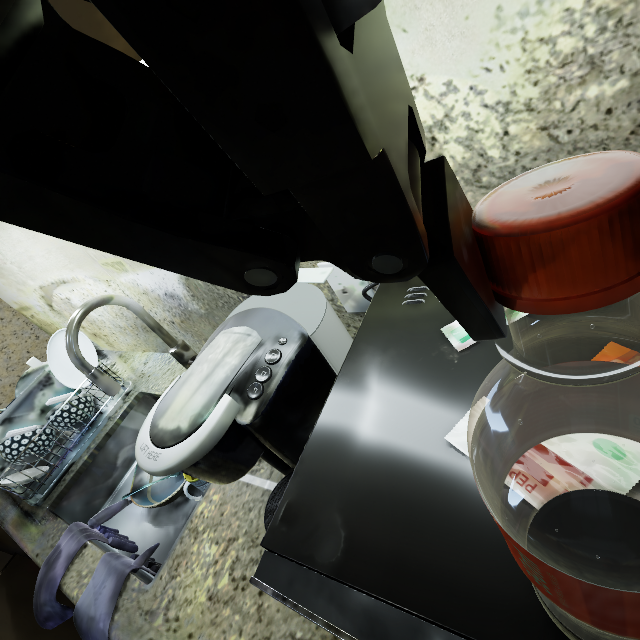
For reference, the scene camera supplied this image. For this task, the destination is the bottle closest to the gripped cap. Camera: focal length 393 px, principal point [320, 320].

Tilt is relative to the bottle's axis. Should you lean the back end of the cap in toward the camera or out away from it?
toward
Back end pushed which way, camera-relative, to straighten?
Toward the camera.
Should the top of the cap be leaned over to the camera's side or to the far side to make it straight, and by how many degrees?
To the camera's side, 9 degrees.
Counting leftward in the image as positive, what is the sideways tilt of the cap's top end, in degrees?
2°
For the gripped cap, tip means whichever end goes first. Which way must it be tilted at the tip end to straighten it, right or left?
left
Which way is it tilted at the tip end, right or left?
right
